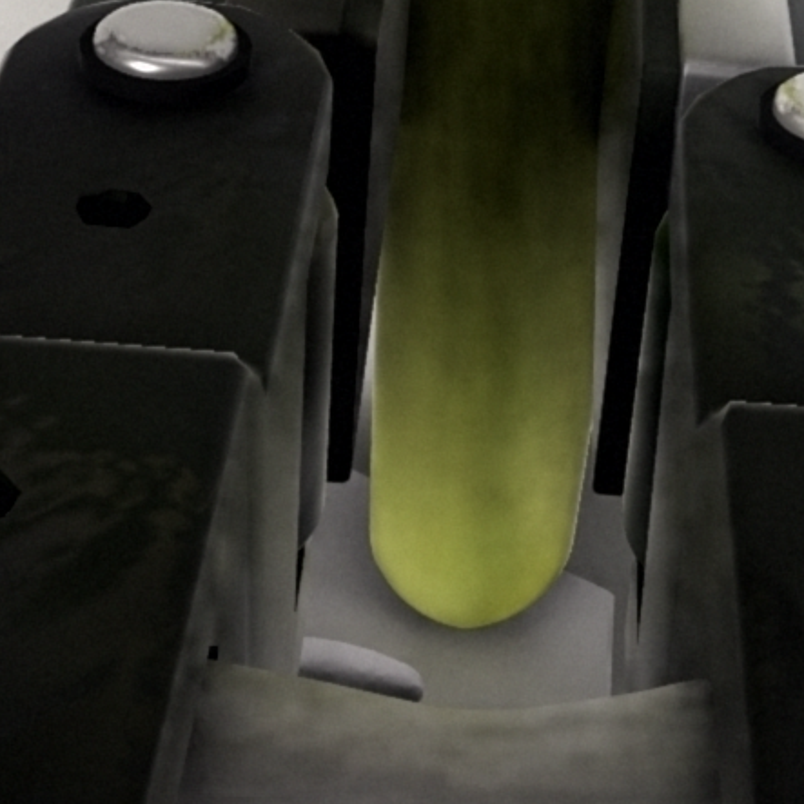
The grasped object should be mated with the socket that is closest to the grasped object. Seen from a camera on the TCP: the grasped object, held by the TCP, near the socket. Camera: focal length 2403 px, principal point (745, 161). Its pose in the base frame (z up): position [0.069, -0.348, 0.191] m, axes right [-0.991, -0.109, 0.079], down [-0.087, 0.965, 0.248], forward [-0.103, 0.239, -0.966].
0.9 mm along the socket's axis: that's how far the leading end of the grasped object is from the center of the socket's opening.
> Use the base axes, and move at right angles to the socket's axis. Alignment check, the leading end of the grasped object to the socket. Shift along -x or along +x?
+x
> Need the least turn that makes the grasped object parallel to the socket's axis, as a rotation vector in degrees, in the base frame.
[1, 0, 0]
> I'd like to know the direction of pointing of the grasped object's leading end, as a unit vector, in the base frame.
[-0.01, 0.96, -0.29]
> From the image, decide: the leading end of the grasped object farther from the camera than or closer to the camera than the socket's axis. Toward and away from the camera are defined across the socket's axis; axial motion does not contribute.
Farther
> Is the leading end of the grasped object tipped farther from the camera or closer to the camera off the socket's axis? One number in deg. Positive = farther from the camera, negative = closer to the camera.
0.8
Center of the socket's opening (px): (297, 682)
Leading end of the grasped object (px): (466, 593)
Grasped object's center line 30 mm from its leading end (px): (498, 204)
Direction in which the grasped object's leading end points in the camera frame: [-0.12, 0.85, 0.51]
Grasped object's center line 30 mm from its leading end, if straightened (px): (501, 200)
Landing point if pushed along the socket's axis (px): (465, 604)
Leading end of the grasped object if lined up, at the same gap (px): (297, 671)
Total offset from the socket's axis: 12.9 mm
